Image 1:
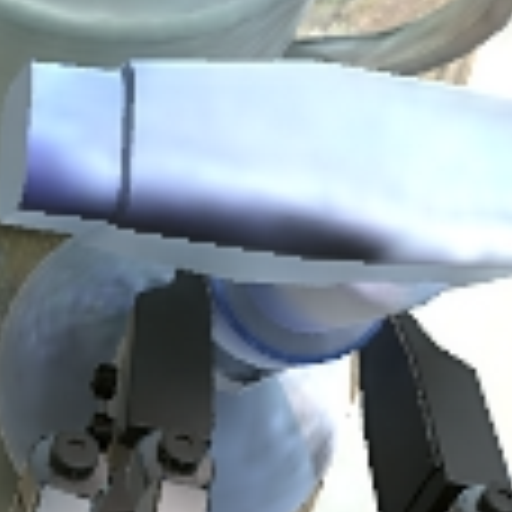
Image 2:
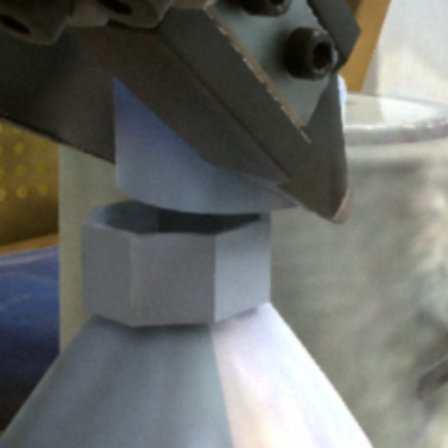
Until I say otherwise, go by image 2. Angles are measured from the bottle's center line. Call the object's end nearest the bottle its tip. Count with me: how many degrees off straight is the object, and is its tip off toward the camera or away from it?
7 degrees, away from the camera.

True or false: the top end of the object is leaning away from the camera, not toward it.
False

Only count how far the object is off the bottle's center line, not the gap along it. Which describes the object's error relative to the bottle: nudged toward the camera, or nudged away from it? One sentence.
It's nudged away from the camera.

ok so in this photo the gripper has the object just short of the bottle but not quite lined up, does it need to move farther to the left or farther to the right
farther to the left

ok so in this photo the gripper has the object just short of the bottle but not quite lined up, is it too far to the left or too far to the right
too far to the right

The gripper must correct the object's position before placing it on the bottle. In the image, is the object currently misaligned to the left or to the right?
To the right
